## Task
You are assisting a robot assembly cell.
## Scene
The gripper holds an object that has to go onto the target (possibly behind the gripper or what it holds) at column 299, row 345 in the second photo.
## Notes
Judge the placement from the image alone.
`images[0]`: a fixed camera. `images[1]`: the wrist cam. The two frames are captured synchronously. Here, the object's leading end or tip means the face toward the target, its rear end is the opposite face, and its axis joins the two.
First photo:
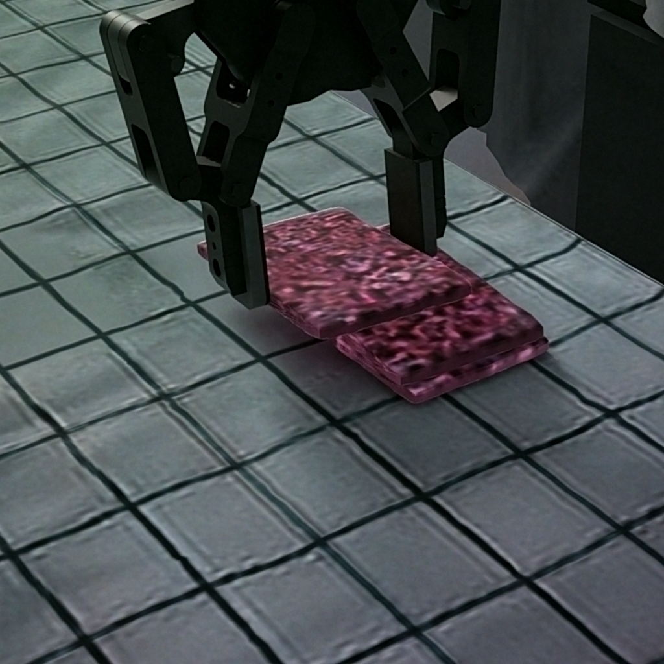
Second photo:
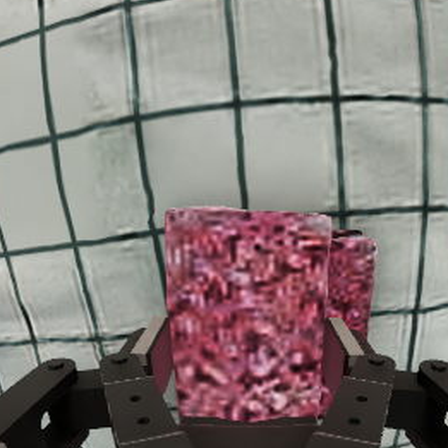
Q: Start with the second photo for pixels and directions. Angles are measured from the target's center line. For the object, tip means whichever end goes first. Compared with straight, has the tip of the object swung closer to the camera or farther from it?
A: farther
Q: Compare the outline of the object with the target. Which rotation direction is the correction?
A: Counterclockwise
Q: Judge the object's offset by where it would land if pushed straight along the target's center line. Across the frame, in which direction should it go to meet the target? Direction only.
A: right
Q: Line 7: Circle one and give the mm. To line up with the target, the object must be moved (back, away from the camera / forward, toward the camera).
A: Back, away from the camera, 14.1 mm
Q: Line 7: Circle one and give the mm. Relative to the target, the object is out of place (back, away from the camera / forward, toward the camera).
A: Forward, toward the camera, 14.1 mm
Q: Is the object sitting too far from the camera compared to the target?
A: No
